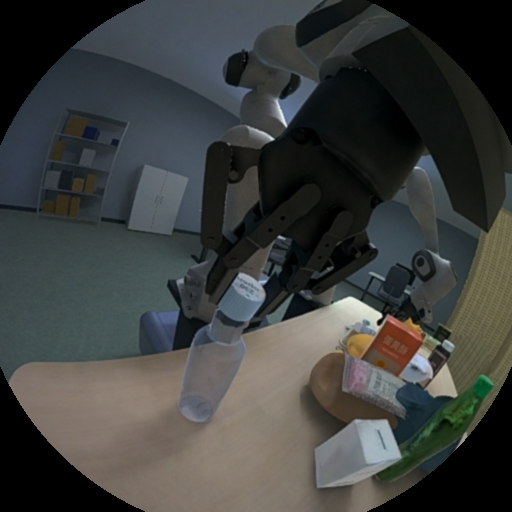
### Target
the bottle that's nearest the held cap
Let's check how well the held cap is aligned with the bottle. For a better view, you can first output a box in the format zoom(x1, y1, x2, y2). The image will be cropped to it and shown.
zoom(190, 250, 290, 350)
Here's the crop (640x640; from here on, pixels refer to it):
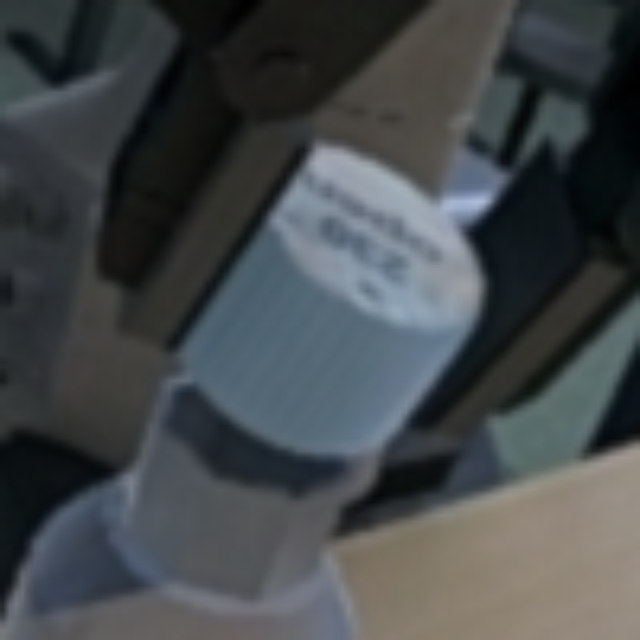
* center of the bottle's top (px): (257, 429)
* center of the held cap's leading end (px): (285, 354)
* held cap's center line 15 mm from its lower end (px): (342, 274)
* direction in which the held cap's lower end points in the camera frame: [-0.52, 0.77, 0.37]
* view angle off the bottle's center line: 57.7°
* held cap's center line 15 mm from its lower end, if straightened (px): (322, 253)
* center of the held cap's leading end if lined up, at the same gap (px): (286, 351)
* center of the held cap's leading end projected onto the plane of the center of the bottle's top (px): (256, 432)
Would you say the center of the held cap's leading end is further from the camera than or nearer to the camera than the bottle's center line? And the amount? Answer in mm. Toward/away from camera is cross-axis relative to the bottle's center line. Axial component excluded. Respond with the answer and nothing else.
1 mm nearer
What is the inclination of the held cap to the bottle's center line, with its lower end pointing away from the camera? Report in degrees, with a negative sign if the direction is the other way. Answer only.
+9.7
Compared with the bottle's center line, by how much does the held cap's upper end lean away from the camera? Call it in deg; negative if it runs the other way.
-9.7
